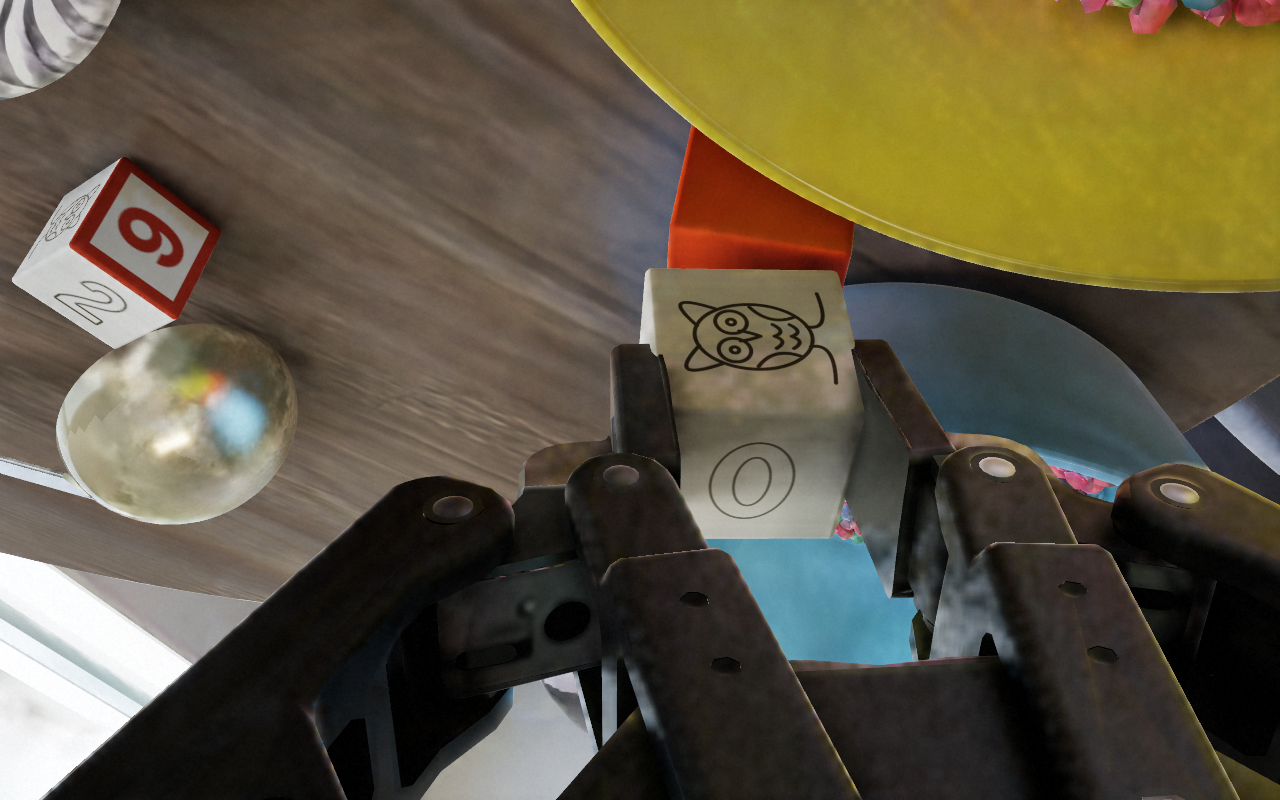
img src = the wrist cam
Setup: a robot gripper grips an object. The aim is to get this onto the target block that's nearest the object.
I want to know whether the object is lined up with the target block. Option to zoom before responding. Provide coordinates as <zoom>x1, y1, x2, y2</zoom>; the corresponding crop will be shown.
<zoom>540, 170, 930, 560</zoom>
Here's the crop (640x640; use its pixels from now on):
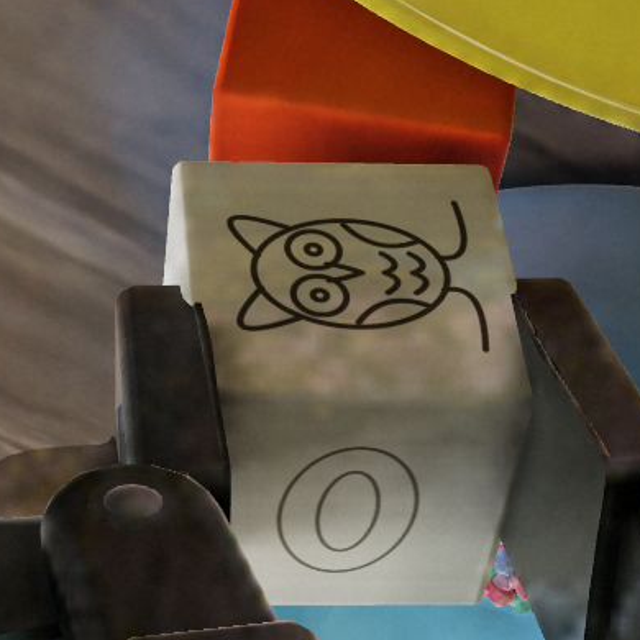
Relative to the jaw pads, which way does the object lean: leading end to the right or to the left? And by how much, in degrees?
1 degree right
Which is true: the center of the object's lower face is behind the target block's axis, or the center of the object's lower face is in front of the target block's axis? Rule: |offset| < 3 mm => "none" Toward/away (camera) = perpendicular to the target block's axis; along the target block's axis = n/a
none
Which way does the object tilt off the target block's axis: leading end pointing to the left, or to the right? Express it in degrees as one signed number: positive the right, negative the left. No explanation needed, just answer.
-12
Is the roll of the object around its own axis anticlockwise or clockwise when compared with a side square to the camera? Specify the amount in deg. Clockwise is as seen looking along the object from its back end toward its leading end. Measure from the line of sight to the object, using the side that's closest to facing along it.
12 degrees clockwise
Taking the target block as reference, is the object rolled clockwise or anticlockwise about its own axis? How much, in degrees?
1 degree clockwise
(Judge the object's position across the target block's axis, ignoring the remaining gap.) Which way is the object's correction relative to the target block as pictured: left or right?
Right
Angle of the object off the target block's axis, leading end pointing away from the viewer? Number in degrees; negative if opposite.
8
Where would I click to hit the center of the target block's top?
(345, 212)
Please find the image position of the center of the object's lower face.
(313, 271)
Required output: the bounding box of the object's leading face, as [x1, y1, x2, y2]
[154, 155, 490, 373]
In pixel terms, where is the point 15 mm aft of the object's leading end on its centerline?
(329, 386)
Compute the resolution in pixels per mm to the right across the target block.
10.0
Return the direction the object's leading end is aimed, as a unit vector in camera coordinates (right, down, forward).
[-0.05, -0.75, 0.66]
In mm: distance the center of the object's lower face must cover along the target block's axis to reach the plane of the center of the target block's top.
8.0 mm
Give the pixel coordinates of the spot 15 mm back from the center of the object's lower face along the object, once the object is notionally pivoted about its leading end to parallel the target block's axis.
(293, 396)
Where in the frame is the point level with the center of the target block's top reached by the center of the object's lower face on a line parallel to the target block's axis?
(324, 209)
